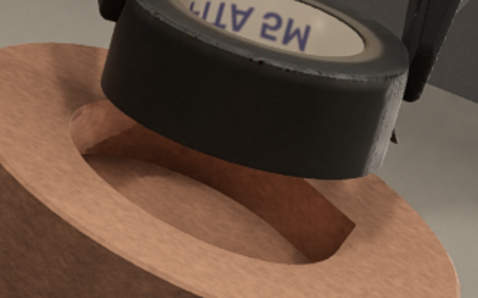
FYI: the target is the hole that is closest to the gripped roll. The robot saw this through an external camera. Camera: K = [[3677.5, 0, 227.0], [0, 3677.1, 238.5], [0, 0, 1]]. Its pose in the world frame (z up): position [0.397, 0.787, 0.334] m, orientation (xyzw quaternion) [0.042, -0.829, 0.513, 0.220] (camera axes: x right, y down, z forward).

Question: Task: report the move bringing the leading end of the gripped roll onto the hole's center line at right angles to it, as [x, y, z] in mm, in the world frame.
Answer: [1.7, 2.4, 0.0]

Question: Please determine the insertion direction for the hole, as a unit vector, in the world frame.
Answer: [0.00, 0.00, -1.00]

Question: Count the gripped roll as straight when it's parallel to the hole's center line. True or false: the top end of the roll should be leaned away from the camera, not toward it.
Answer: False

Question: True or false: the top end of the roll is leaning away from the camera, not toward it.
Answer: True

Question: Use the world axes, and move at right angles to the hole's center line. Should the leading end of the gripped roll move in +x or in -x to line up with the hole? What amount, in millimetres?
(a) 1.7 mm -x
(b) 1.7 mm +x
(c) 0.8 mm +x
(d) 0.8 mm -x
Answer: b

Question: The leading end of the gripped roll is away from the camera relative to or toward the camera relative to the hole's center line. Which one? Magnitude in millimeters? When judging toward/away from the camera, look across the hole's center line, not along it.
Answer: Away, 2.8 mm

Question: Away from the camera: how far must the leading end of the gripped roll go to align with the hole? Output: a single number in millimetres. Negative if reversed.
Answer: -2.8
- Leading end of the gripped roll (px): [252, 120]
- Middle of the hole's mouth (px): [216, 182]
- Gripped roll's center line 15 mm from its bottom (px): [277, 36]
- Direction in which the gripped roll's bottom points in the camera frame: [-0.27, 0.91, 0.32]
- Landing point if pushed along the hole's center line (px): [223, 179]
